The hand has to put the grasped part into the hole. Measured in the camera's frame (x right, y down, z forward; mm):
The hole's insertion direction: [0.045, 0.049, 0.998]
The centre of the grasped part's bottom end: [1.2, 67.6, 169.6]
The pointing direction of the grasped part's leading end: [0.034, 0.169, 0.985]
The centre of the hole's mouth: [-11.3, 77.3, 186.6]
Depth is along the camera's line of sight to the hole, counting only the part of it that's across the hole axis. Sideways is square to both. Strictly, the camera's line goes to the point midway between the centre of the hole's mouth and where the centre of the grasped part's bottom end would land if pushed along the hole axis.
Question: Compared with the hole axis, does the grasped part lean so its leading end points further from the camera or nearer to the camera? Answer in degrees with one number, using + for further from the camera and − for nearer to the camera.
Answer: +7
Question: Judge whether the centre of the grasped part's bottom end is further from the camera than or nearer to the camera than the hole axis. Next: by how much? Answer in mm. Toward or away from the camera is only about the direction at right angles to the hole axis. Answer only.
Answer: 11.3 mm nearer
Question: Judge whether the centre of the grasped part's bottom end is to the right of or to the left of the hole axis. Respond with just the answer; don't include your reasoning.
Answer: right
